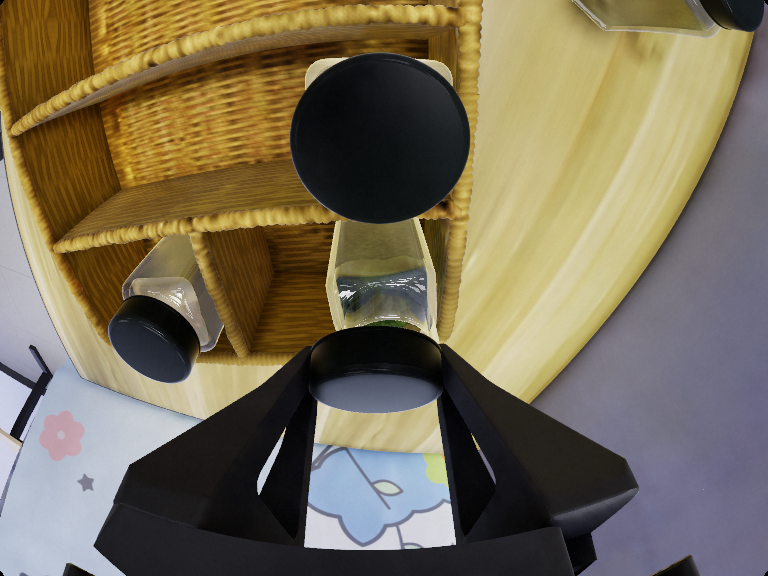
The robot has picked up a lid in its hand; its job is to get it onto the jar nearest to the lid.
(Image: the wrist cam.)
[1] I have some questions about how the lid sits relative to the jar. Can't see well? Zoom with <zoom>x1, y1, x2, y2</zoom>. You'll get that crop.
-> <zoom>230, 230, 500, 500</zoom>
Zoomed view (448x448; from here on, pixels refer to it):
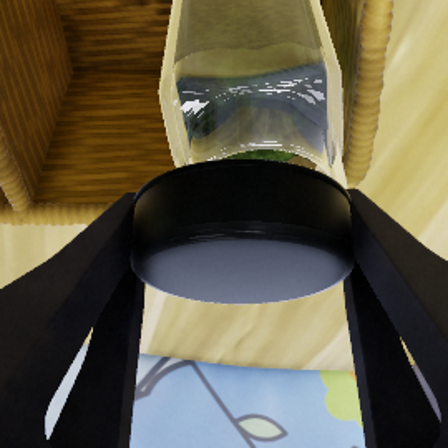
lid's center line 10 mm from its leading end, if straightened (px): [243, 253]
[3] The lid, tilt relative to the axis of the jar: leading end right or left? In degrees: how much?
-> right, 1.5°
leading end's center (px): [242, 213]
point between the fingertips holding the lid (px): [242, 213]
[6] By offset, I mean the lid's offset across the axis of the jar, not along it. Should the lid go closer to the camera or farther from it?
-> Farther
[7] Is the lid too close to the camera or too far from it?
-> Too close
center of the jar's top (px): [260, 206]
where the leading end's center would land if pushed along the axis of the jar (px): [241, 191]
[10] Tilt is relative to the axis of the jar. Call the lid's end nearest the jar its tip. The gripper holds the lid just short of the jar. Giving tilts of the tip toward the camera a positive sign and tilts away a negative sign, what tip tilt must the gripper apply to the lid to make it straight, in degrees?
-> -14.6°
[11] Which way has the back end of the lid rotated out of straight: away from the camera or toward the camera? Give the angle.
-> Away from the camera, 14.6°
